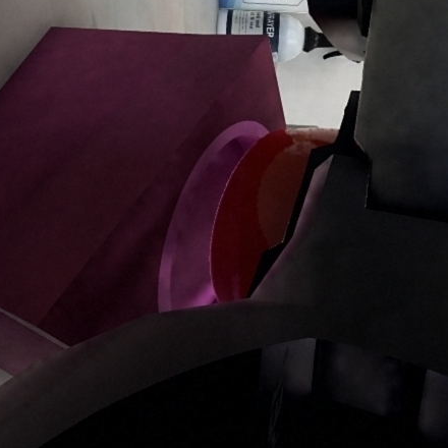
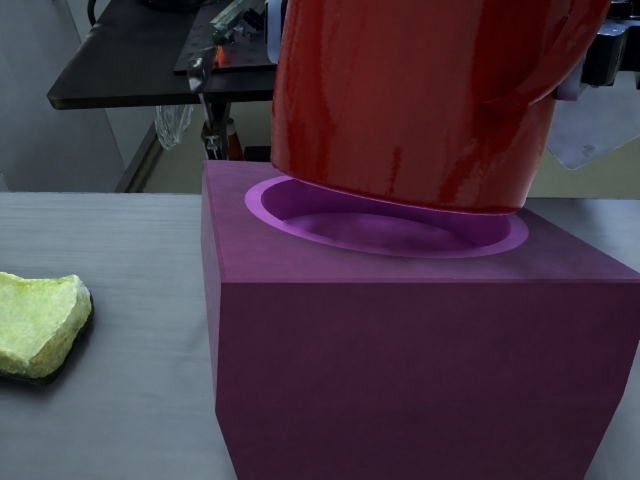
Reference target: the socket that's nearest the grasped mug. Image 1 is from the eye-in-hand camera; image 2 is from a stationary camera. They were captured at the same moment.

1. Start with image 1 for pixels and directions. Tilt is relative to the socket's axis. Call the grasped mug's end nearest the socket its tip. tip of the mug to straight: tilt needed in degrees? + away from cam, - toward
-8°
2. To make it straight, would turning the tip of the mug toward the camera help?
Yes
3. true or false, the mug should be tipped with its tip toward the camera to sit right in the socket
true
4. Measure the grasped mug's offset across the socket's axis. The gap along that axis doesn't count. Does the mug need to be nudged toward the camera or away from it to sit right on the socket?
Toward it
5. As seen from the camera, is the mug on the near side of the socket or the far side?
far
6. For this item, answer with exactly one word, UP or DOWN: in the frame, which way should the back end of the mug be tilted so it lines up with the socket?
UP
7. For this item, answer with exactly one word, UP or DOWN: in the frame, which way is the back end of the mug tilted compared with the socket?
DOWN
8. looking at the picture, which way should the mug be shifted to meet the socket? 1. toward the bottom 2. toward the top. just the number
1
